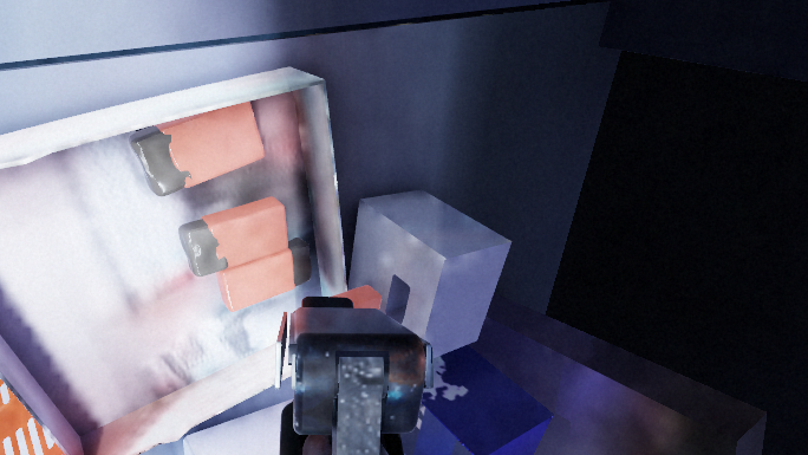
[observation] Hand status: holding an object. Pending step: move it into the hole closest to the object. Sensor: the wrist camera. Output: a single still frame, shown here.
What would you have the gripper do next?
Tilt the object's back end 3 degrees up in the image and 3 degrees farther from the camera, pivoting on its leading end. Move the object 3.7 mm closer to the camera. Then slide it straight in.
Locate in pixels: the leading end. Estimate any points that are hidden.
[372, 308]
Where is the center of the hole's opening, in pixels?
[397, 300]
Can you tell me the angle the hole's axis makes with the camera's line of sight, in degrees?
54
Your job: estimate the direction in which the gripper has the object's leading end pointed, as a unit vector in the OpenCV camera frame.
[0.79, -0.27, 0.54]
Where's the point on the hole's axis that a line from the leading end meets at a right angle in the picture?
[376, 307]
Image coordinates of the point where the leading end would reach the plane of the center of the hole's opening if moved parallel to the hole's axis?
[393, 302]
